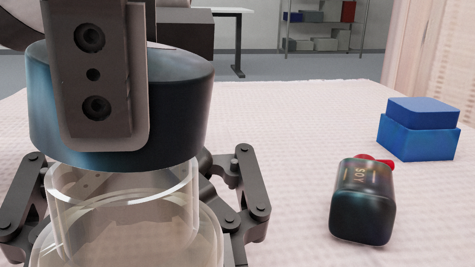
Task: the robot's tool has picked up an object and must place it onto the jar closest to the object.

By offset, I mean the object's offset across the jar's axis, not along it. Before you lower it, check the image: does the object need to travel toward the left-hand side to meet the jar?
Yes
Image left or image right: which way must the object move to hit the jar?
Image left
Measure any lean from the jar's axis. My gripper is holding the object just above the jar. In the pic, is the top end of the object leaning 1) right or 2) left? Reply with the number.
1
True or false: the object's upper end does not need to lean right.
true
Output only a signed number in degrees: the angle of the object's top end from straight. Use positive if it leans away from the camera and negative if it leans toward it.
-4.7
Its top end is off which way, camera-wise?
Toward the camera.
